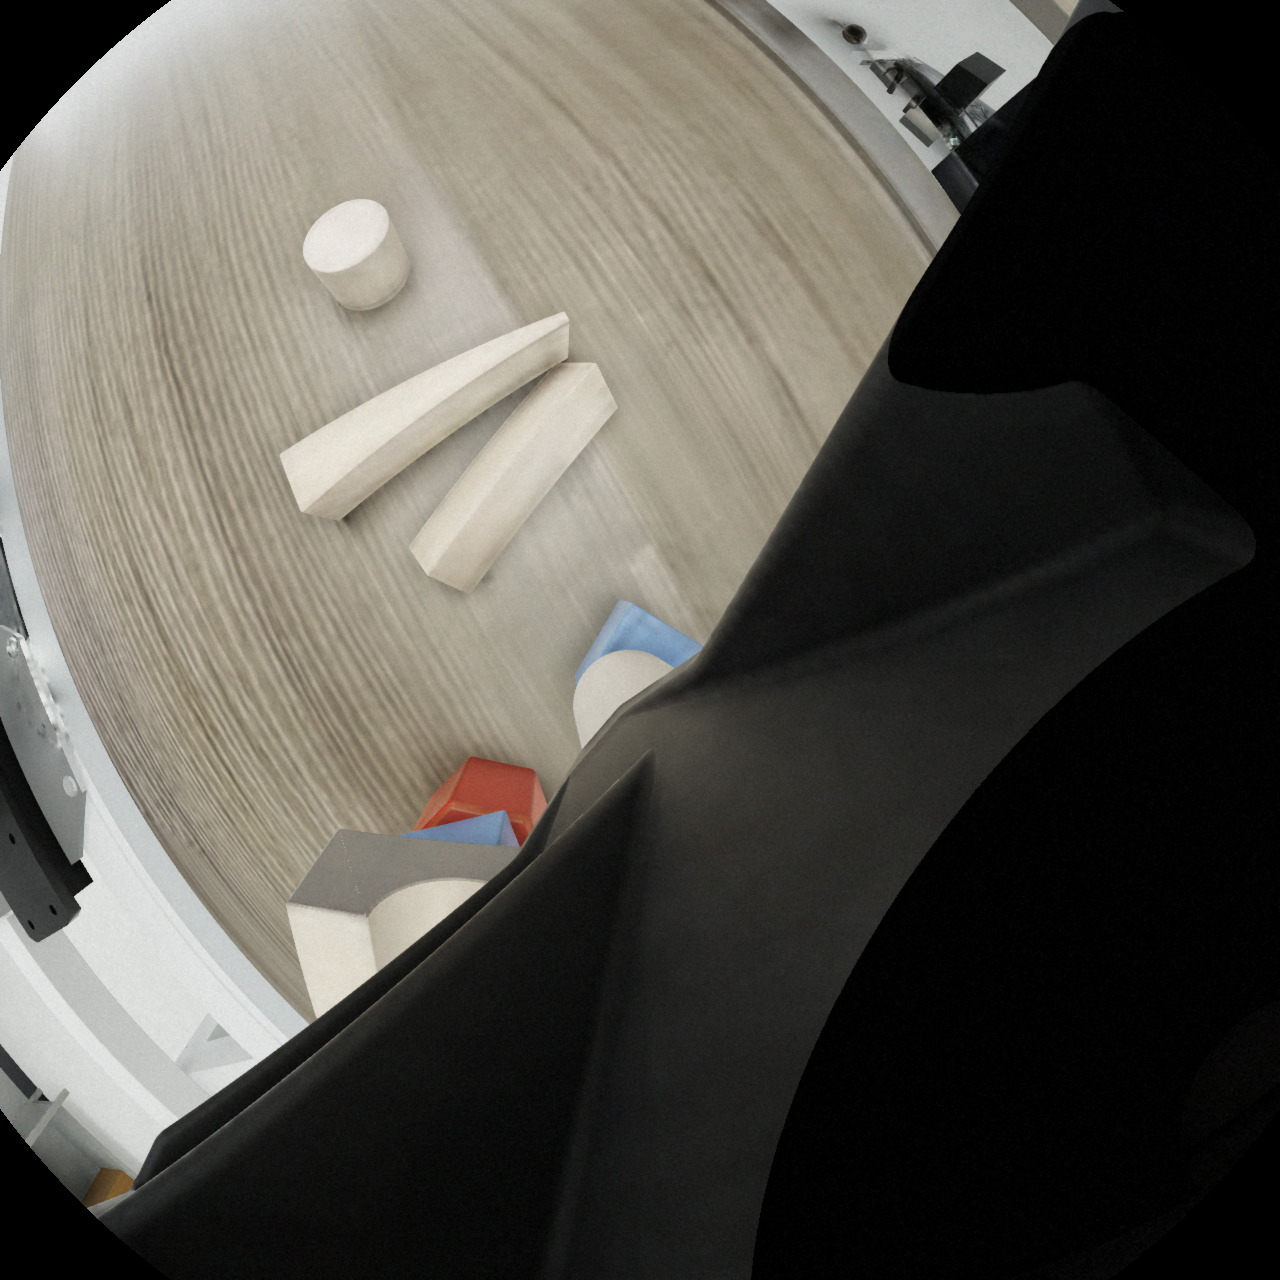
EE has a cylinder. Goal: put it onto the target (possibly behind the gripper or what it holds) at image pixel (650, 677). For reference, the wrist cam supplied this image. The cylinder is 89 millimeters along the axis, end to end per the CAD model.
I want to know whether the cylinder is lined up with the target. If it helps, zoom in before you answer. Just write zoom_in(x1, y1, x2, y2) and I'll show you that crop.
zoom_in(440, 530, 790, 880)
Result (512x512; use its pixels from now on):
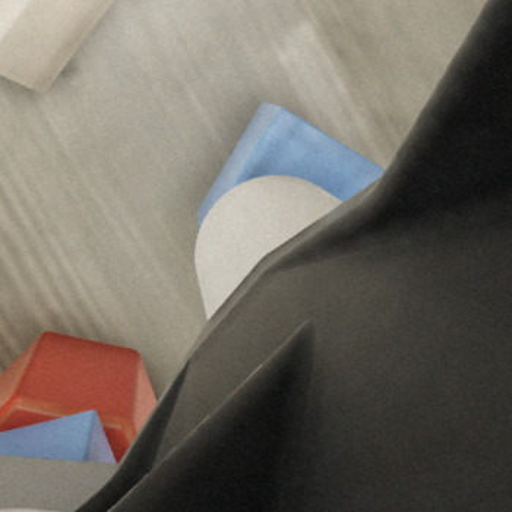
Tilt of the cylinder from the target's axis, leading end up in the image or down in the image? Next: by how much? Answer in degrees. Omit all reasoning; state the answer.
Down, 1°
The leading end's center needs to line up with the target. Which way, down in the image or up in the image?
Up
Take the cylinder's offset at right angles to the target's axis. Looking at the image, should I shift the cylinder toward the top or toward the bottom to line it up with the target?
Shift it toward the top of the image.
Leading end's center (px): [275, 255]
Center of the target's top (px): [308, 215]
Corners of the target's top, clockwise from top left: [281, 105], [414, 187], [334, 318], [198, 243]
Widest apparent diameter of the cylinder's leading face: 161 px
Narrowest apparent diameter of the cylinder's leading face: 155 px
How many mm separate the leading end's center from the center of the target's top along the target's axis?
Unclear from nearly end-on: roughly 0 to 10 mm. A look from the side would settle it.
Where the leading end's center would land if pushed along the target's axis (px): [274, 252]
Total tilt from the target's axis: 2°
